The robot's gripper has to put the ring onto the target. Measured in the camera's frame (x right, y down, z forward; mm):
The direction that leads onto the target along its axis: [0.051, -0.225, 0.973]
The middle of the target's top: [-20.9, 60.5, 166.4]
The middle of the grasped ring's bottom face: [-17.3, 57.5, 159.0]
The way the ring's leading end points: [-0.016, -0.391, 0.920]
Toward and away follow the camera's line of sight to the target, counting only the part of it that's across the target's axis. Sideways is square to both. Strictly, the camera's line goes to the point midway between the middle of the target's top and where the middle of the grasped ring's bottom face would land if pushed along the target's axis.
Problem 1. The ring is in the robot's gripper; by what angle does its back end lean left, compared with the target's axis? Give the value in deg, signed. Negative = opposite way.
-6
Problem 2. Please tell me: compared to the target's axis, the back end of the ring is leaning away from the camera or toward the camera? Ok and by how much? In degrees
9° away
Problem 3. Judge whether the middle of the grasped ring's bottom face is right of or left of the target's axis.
Right
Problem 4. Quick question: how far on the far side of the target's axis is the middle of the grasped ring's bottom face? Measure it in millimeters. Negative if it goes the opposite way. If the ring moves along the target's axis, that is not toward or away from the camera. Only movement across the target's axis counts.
-5.5
